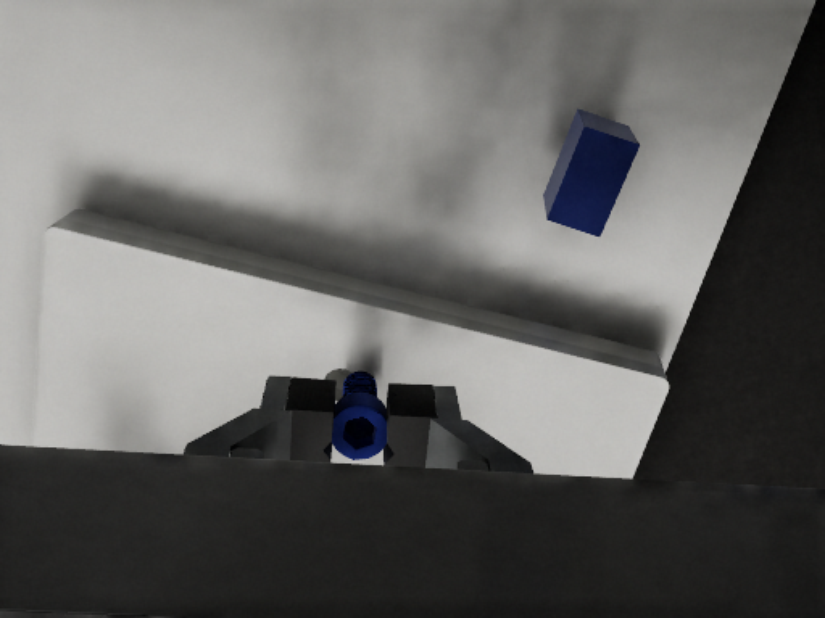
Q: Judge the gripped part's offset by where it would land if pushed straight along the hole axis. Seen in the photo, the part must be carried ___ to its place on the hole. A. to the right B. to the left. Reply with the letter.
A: B

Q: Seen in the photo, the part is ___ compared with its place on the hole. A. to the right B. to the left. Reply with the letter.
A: A

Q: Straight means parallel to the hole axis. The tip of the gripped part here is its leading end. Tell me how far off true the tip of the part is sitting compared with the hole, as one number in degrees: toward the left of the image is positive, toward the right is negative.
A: 5°

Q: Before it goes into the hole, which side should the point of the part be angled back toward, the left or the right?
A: It should be angled back toward the right.

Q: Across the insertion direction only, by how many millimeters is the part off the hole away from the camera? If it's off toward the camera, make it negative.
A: -3 mm

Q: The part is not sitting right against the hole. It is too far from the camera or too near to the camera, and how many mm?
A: Too near to the camera, by 3 mm.

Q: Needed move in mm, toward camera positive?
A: -3 mm

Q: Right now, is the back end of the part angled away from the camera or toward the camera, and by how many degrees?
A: Toward the camera, 11 degrees

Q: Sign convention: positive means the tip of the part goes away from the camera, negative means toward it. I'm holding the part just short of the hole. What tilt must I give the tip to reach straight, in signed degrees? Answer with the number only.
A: -11
